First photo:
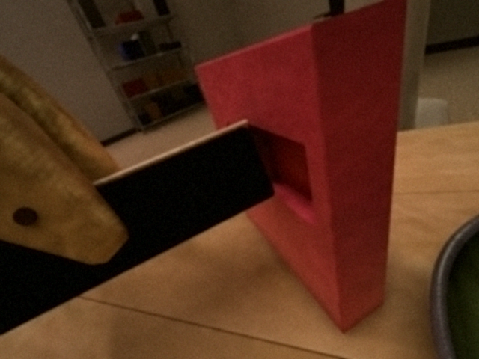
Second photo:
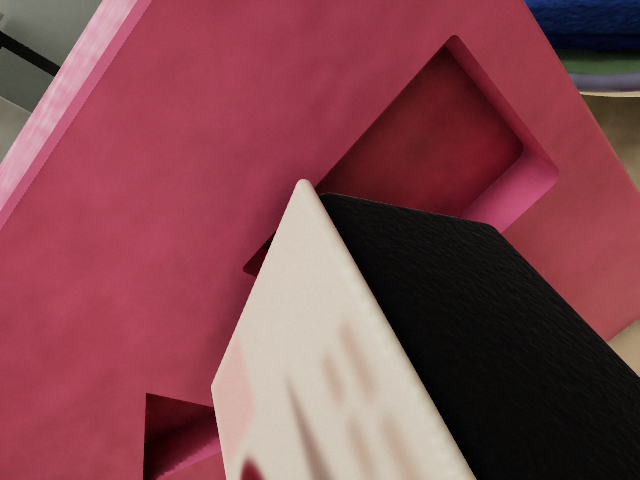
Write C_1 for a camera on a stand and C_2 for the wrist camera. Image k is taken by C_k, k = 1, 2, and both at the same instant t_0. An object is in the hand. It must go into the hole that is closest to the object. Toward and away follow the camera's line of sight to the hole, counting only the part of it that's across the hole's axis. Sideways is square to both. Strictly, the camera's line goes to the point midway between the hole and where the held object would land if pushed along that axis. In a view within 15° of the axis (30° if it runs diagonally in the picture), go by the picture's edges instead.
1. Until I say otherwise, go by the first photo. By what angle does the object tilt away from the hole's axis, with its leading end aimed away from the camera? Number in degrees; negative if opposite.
-0.8

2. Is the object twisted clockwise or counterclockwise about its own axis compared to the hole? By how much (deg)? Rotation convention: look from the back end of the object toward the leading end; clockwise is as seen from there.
Counterclockwise, 20.5°

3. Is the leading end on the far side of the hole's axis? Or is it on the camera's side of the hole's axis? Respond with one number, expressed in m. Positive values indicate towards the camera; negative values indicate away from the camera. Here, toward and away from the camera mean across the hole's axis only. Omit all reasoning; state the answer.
-0.0143
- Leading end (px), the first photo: (249, 159)
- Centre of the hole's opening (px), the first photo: (278, 171)
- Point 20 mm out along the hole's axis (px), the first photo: (245, 187)
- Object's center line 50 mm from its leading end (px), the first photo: (167, 196)
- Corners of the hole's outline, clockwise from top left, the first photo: (247, 123), (304, 144), (317, 229), (264, 186)
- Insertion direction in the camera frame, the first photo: [0.88, -0.42, 0.21]
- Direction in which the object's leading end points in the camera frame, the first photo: [0.89, -0.42, 0.20]
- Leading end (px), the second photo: (346, 303)
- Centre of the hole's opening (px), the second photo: (413, 219)
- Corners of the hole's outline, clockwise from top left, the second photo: (454, 31), (565, 174), (387, 336), (240, 270)
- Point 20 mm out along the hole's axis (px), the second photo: (470, 290)
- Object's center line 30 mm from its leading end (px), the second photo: (420, 455)
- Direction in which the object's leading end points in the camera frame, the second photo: [-0.31, -0.61, 0.73]
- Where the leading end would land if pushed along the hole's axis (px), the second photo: (332, 277)
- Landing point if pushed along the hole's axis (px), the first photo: (260, 154)
